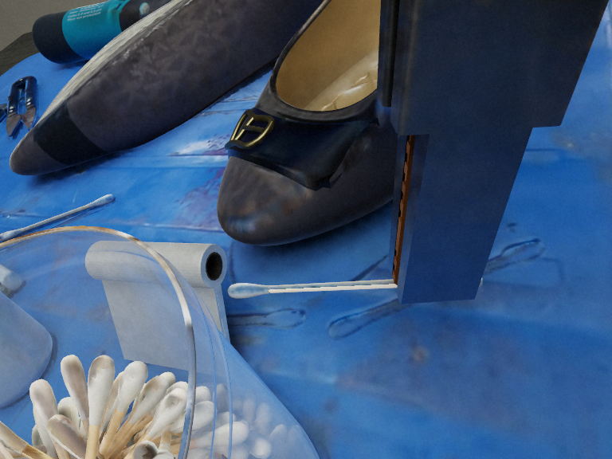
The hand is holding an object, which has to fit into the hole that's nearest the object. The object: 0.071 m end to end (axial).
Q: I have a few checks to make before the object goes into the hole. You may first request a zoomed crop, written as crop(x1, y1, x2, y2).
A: crop(200, 210, 340, 350)
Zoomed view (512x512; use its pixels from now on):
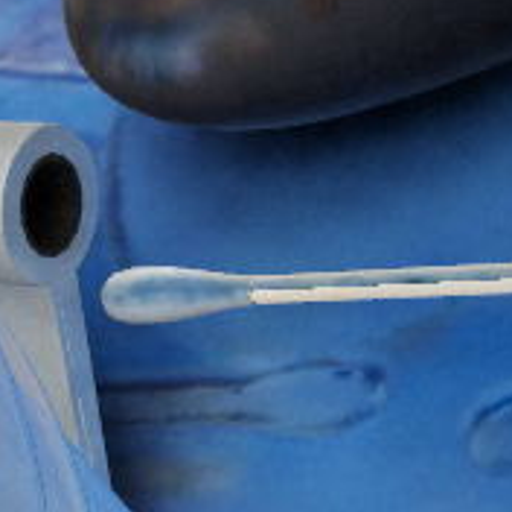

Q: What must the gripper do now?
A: Tilt the object's tail end 5.9° toward the bottom of the picture and 7.5° away from the viewer, pivoting on its leading end. Move the object 7.0 mm toward the top of the picture and 5.2 mm toward the viewer. Then slide it straight in.
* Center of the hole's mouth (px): (52,205)
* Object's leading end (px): (107,297)
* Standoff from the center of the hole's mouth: 2.6 mm
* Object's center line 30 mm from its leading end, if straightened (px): (447,324)
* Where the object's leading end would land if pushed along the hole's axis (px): (81,294)
